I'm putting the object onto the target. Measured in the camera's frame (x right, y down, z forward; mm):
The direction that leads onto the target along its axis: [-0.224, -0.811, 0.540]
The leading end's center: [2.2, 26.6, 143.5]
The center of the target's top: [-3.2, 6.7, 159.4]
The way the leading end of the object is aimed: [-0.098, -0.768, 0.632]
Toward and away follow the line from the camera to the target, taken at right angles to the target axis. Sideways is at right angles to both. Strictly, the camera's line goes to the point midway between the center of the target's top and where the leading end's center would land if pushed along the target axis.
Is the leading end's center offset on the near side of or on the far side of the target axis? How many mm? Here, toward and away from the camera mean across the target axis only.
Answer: 2.2 mm to the near side
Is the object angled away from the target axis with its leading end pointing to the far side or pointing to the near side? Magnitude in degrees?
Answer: 7° to the far side
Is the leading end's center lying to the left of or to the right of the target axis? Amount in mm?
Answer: 0.2 mm left
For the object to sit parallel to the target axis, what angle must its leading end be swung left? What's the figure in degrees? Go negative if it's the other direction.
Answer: 7
